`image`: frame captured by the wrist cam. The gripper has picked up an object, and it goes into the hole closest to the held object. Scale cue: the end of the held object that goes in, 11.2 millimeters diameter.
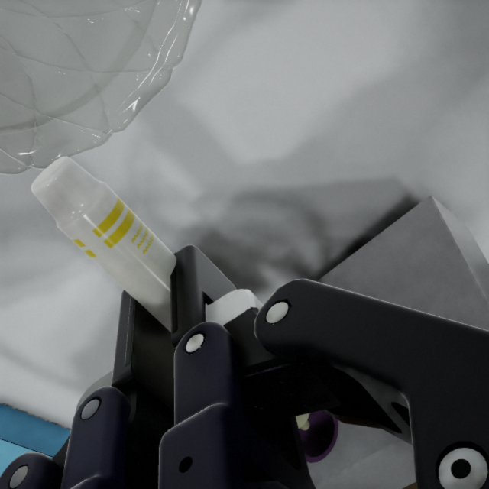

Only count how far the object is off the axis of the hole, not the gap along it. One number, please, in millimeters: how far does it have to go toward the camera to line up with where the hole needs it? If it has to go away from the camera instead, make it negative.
+3.1 mm
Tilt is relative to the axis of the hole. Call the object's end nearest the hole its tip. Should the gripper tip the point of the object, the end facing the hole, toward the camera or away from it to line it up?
Toward the camera
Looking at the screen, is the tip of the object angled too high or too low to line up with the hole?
Too low
